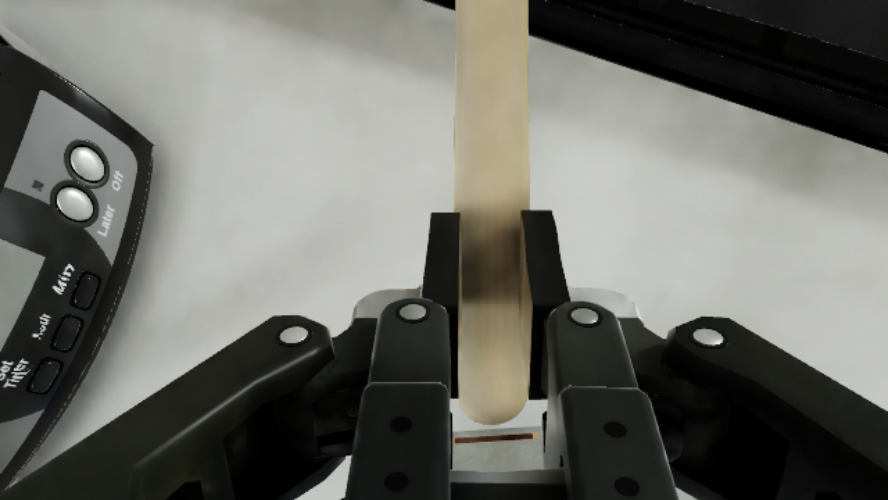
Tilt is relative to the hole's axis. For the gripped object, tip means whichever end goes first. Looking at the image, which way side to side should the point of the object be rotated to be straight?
Right

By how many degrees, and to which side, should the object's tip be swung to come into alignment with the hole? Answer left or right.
4 degrees, right

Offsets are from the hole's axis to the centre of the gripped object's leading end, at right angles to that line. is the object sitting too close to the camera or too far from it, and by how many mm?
too far from the camera, 5 mm
